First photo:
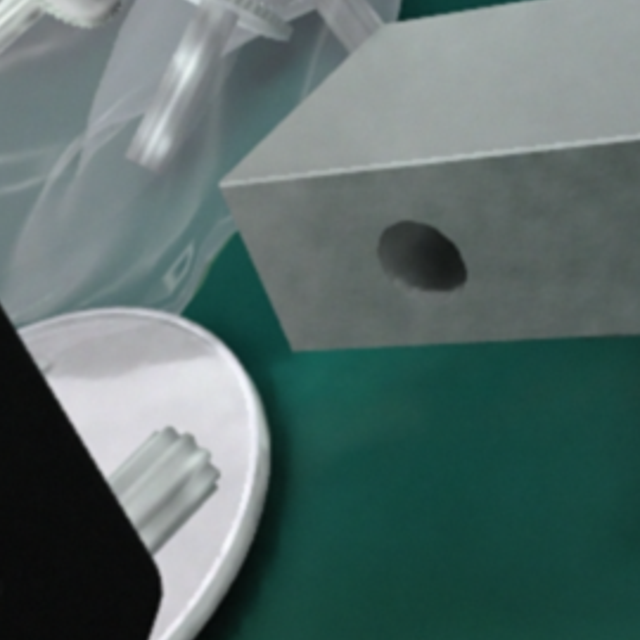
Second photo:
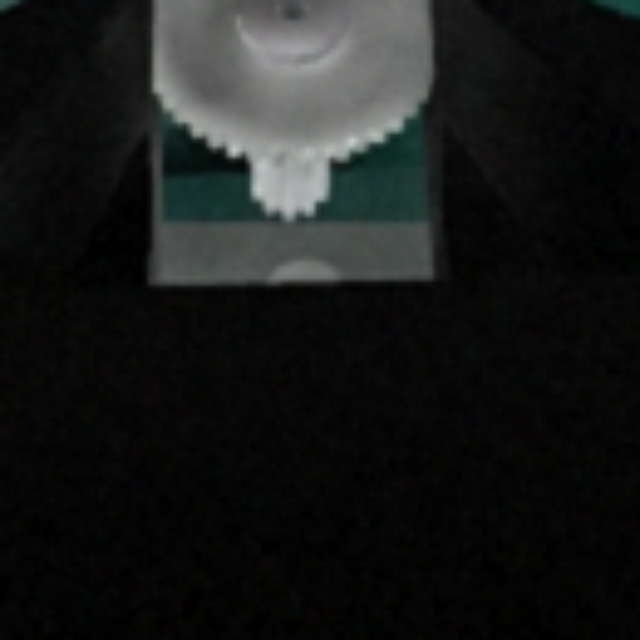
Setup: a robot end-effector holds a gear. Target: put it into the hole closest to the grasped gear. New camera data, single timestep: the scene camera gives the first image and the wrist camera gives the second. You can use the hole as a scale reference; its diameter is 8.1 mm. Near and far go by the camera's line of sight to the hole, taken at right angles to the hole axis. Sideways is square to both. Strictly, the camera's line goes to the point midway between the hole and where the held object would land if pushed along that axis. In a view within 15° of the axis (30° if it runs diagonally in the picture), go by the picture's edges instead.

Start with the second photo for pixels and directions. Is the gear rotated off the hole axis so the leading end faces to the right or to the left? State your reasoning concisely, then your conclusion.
Leading end at (290, 185)
20 mm back along its center line: (292, 61)
If it were straight, that would be at (267, 61)
The difference has a component of 23.8 px to the right
At about 14.33 px/mm, that's 23.8 / 14.33 = 1.7 mm
Its rear end leans asin(1.7 / 20) = 5° that way, so its leading end points to the left
Final answer: left

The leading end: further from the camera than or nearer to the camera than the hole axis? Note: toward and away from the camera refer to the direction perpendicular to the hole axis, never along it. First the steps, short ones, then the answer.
The second photo: leading end at (290, 185), hole at (305, 300)
The first photo: leading end at (185, 460), hole at (421, 263)
Let g be the gap along the axis, d the offset away from the second photo's camera, and s the offset to the right in the second photo
s ≈ 0.5 mm
In the second photo it looks 9.0 mm out along the axis: 0.39 g + 0.92 d = 9.0
In the first photo it looks 21.3 mm out along the axis: 0.7 g + 0.3 d + 0.65 s = 21.3
Solving: g = 31.5 mm, d = -3.6 mm
Final answer: nearer
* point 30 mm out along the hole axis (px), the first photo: (231, 486)
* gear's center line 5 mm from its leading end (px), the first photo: (142, 504)
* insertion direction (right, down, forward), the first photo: [0.48, -0.51, 0.71]
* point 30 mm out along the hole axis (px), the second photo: (278, 154)
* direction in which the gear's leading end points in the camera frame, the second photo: [-0.04, 0.46, 0.89]
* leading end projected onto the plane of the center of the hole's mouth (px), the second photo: (317, 336)
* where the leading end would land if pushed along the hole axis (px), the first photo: (393, 226)
